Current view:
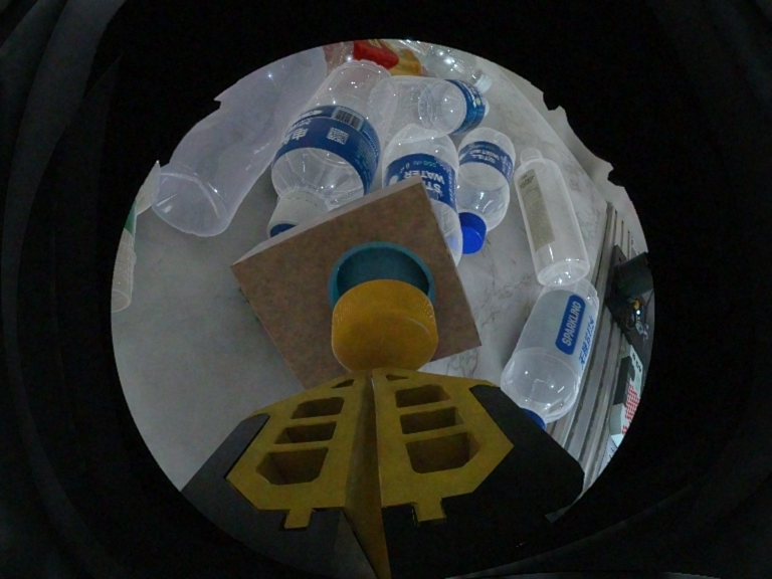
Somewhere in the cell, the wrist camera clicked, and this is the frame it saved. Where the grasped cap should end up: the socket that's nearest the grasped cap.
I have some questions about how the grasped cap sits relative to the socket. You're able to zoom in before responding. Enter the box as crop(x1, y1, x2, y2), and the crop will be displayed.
crop(310, 170, 510, 370)
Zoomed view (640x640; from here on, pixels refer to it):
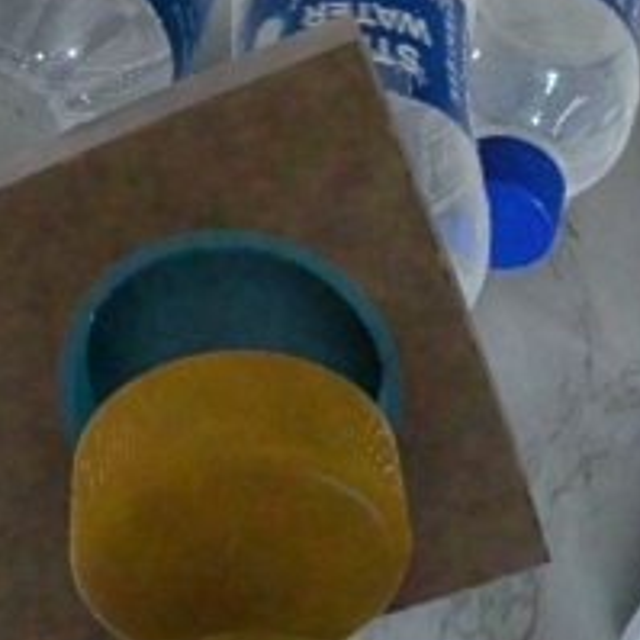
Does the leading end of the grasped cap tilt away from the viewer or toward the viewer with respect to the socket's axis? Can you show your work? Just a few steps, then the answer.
Leading end at (236, 478)
10 mm back along its center line: (241, 558)
If it were straight, that would be at (226, 535)
The difference has a component of 21.8 px away from the viewer
At about 9.72 px/mm, that's 21.8 / 9.72 = 2.2 mm
Its tail end leans asin(2.2 / 10) = 13° that way, so its leading end points toward the viewer
Answer: Toward
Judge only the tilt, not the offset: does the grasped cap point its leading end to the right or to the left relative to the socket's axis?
Left
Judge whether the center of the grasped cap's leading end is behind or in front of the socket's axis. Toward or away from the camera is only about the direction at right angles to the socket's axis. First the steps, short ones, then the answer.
Leading end at (236, 478), socket at (227, 397)
Gap along the axis ≈ 13.6 mm
Pushed straight in, it lands at (247, 415)
Its miss has a component of 13.4 px away from the viewer
Scale that way ≈ 8.68 px/mm
Offset = 13.4 / 8.68 = 1.5 mm
Answer: Behind
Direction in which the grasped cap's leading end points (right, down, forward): [-0.05, -0.63, 0.78]
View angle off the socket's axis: 26°
